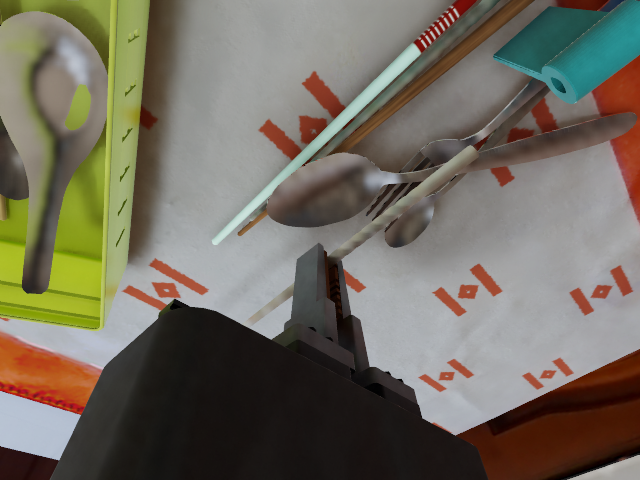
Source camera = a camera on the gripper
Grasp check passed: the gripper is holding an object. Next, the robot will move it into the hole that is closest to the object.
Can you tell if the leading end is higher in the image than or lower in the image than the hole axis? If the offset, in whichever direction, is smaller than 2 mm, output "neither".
neither
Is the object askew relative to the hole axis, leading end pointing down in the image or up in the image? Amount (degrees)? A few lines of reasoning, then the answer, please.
Leading end at (475, 149)
50 mm back along its center line: (378, 224)
If it were straight, that would be at (379, 225)
The difference has a component of 1.5 px up in the image
At about 2.19 px/mm, that's 1.5 / 2.19 = 0.7 mm
Its back end leans asin(0.7 / 50) = 1° that way, so its leading end points down in the image
Answer: Down, 1°
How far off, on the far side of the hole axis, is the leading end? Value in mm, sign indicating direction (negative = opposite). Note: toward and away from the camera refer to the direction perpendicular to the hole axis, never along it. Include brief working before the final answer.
Leading end at (475, 149), hole at (558, 85)
Gap along the axis ≈ 36.1 mm
Pushed straight in, it lands at (562, 82)
Its miss has a component of 5.1 px toward the camera
Scale that way ≈ 1.06 px/mm
Offset = 5.1 / 1.06 = 4.8 mm
Answer: -4.8
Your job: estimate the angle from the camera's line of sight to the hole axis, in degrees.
72°
